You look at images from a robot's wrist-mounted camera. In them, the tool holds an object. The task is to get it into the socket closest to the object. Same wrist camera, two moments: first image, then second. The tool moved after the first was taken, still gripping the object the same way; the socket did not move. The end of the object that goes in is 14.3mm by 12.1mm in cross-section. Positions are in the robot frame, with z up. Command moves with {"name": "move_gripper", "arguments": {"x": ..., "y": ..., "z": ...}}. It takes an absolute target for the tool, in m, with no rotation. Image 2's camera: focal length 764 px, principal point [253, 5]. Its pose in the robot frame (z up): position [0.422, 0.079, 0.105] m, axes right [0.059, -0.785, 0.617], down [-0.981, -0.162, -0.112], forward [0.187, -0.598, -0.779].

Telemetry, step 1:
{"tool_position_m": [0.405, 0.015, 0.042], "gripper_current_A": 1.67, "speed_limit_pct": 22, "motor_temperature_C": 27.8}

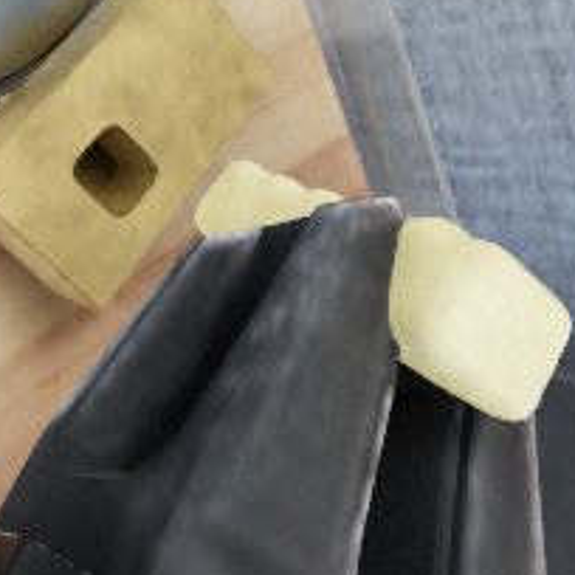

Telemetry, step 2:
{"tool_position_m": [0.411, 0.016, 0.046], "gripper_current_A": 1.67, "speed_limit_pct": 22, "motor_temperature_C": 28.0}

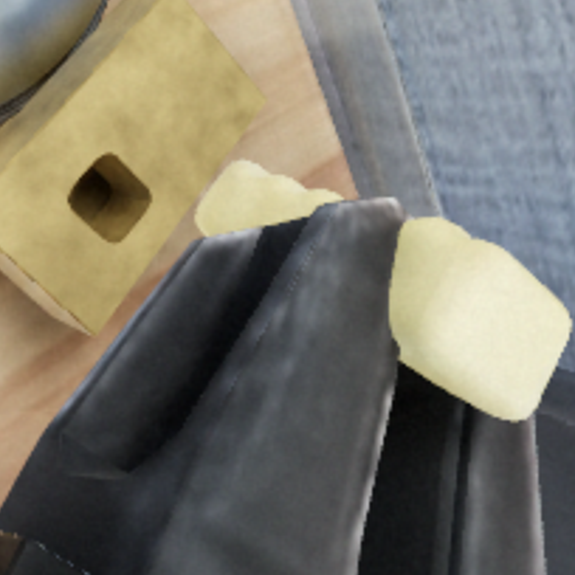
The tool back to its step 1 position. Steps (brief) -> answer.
Now at [0.411, 0.016, 0.046]
Move by [-0.006, -0.001, -0.004]
x: 0.411 - 0.006 = 0.405
y: 0.016 - 0.001 = 0.015
z: 0.046 - 0.004 = 0.042
Answer: {"name": "move_gripper", "arguments": {"x": 0.405, "y": 0.015, "z": 0.042}}
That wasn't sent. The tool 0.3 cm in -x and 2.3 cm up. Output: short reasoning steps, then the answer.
Now at [0.411, 0.016, 0.046]
Move by [-0.003, 0.000, 0.023]
x: 0.411 - 0.003 = 0.408
y: 0.016 + 0.000 = 0.016
z: 0.046 + 0.023 = 0.069
Answer: {"name": "move_gripper", "arguments": {"x": 0.408, "y": 0.016, "z": 0.069}}
